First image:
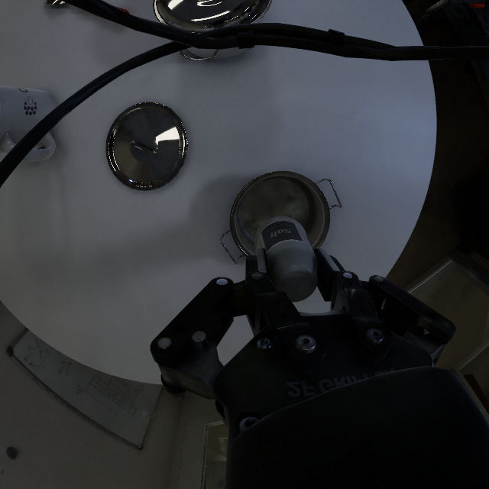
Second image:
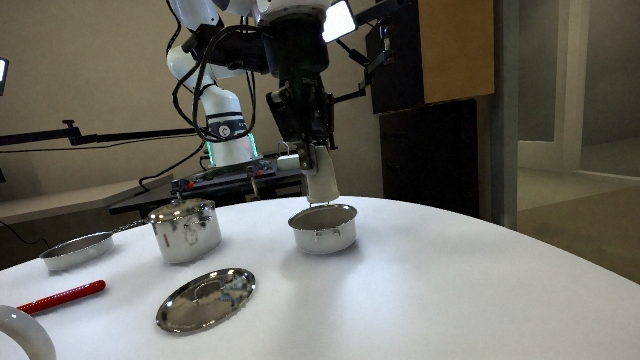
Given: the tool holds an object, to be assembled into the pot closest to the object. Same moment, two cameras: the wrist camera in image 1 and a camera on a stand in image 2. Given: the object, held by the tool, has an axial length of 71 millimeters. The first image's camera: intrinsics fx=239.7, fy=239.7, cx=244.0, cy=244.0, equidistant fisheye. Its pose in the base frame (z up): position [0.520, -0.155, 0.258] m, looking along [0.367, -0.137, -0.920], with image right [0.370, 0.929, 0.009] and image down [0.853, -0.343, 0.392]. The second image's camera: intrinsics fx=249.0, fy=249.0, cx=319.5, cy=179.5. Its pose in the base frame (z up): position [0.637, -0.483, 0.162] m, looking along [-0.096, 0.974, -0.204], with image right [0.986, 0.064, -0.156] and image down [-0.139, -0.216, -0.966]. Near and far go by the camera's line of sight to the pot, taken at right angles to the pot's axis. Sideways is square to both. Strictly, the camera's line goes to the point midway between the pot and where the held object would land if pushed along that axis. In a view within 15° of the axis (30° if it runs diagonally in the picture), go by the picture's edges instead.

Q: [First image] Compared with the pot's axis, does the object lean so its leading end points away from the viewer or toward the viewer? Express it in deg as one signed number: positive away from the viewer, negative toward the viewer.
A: 0.0

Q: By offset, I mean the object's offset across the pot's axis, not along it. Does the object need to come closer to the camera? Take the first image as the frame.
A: Yes.

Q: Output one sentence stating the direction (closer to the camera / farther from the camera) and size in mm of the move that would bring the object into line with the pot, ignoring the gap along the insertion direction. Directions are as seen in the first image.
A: Move it 5.4 mm closer to the camera.

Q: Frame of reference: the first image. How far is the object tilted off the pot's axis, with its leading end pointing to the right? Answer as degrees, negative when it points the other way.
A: +0.4

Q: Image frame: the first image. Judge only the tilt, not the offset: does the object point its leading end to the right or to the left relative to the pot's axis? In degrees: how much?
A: 0.4° right

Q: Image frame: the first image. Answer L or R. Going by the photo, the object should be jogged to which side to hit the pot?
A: R
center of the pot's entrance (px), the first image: (281, 222)
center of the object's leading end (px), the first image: (280, 241)
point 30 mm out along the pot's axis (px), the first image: (286, 233)
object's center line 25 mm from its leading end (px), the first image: (285, 253)
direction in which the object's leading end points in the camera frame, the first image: [0.00, -0.39, 0.92]
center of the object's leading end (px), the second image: (323, 198)
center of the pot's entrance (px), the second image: (322, 215)
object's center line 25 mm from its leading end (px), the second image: (320, 180)
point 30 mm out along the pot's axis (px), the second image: (319, 195)
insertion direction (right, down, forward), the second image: [0.16, 0.97, 0.20]
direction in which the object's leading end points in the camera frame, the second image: [0.16, 0.97, 0.21]
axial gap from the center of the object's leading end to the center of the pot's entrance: 27.3 mm
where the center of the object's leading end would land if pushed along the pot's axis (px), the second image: (326, 216)
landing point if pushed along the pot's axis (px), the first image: (276, 230)

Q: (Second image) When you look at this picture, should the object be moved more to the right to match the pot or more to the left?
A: left

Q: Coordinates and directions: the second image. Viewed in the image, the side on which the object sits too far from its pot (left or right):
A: Right

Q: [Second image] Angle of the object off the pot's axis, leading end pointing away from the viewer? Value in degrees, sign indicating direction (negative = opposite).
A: +0.4
